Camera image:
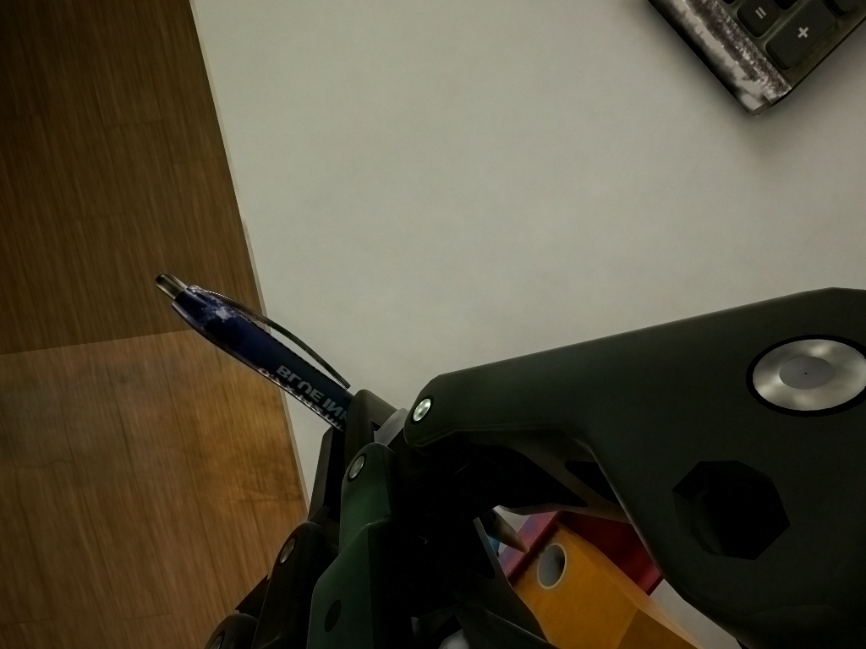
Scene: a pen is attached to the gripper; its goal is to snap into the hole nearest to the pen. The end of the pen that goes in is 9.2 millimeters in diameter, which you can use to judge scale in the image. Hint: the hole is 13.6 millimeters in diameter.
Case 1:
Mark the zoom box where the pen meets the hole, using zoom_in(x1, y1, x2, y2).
zoom_in(450, 499, 600, 649)
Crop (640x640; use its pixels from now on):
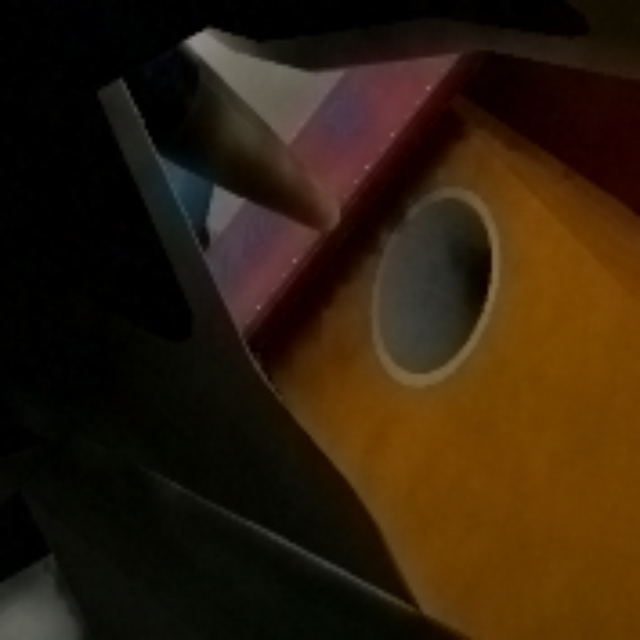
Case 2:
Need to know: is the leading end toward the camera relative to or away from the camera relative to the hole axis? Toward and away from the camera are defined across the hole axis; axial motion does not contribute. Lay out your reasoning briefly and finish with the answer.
Leading end at (329, 217), hole at (433, 283)
Gap along the axis ≈ 11.6 mm
Pushed straight in, it lands at (442, 292)
Its miss has a component of 12.7 px toward the camera
Scale that way ≈ 8.21 px/mm
Offset = 12.7 / 8.21 = 1.5 mm
So: toward
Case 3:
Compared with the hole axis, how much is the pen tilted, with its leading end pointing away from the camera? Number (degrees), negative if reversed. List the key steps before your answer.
If it were straight, the pen would be seen about 58° from end-on
It's seen about 50° from end-on
Its tail end leans 58 - 50 = 8° toward the camera, so its leading end points away from the camera
So: +8
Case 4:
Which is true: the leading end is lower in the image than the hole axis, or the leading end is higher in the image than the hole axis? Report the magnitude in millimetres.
lower, 0.2 mm
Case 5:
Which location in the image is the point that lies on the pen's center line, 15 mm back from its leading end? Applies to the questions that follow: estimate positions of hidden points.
(197, 117)
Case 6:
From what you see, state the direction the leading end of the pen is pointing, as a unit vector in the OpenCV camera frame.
[0.75, 0.64, 0.18]
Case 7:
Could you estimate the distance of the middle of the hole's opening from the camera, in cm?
15.9 cm
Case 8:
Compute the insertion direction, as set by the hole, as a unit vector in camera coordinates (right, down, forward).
[0.81, 0.58, 0.06]
